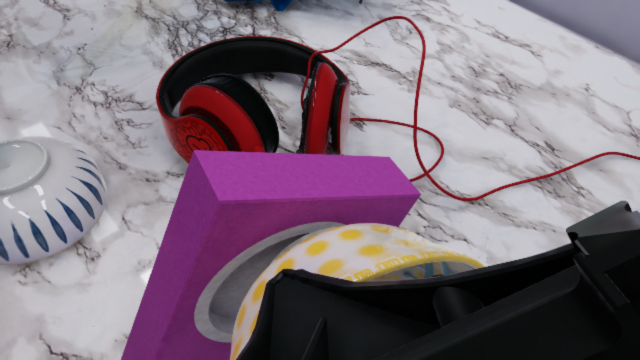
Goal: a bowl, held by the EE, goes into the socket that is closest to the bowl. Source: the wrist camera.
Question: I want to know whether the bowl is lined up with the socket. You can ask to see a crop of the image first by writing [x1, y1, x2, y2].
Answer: [160, 60, 460, 360]
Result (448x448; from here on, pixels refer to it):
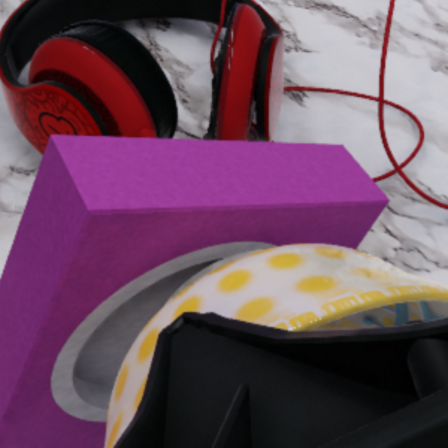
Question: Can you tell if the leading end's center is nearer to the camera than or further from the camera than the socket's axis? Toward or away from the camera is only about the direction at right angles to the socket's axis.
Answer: nearer
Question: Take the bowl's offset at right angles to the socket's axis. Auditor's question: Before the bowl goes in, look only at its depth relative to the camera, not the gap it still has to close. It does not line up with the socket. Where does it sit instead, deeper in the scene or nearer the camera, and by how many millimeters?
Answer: Nearer the camera, 10.1 mm
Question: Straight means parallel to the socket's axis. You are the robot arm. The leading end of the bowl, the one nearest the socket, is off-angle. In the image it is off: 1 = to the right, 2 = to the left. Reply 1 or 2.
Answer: 1
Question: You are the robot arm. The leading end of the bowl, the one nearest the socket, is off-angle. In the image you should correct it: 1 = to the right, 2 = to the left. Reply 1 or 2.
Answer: 2
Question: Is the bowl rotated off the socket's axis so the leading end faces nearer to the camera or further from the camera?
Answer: further
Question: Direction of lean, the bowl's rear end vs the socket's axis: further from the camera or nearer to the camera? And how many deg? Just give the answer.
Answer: nearer, 6°
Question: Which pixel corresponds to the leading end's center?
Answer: (232, 309)
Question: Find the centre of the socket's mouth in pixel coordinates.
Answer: (184, 338)
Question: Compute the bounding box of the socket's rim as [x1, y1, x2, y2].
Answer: [72, 257, 285, 409]
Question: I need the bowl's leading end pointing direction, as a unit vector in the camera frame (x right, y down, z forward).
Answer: [-0.41, -0.62, 0.67]
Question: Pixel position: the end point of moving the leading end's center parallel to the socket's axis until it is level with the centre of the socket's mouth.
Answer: (224, 297)
